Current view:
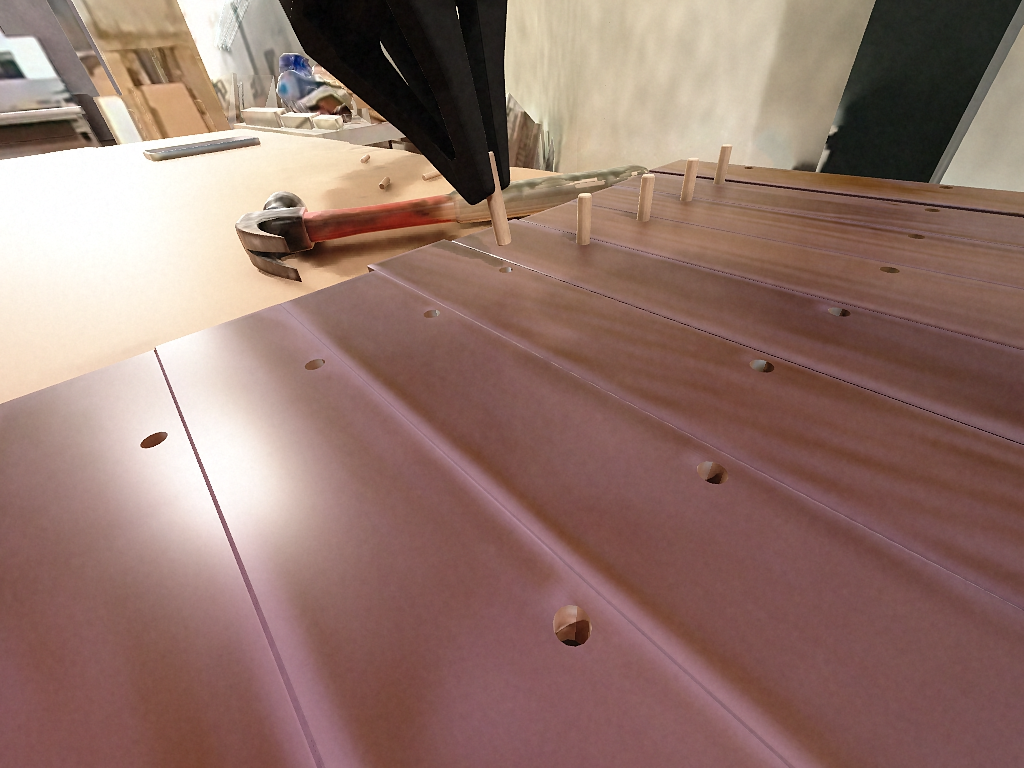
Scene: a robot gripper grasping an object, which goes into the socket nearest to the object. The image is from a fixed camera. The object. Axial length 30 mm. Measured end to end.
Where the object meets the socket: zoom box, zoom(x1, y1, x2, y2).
zoom(410, 140, 560, 290)
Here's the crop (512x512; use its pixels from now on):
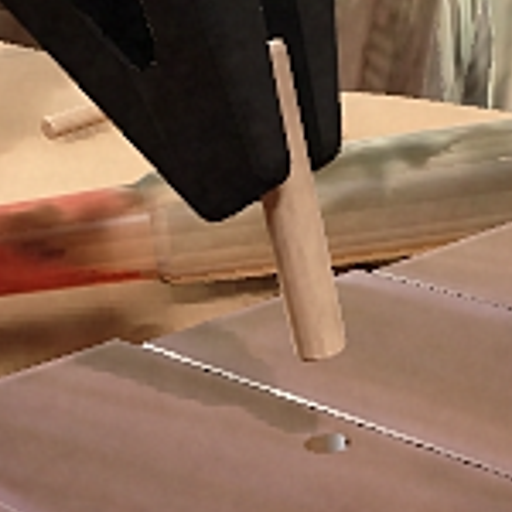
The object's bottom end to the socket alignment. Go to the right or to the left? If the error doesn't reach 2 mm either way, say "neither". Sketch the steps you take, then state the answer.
Leading end at (322, 353), socket at (327, 443)
Gap along the axis ≈ 10.5 mm
Pushed straight in, it lands at (329, 446)
Its miss has a component of 2.1 px to the right
Scale that way ≈ 8.82 px/mm
Offset = 2.1 / 8.82 = 0.2 mm
Final answer: neither
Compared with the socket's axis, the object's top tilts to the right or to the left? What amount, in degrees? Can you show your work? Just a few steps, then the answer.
Leading end at (322, 353)
10 mm back along its center line: (302, 259)
If it were straight, that would be at (314, 258)
The difference has a component of 12.5 px to the left
At about 9.59 px/mm, that's 12.5 / 9.59 = 1.3 mm
Its top leans asin(1.3 / 10) = 7° that way, so its leading end points to the right
Final answer: 7° left
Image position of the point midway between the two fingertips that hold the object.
(275, 193)
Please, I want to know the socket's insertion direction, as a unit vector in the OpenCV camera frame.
[0.07, 0.79, 0.62]
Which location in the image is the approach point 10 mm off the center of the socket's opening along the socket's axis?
(320, 355)
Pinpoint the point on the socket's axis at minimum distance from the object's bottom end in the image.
(319, 351)
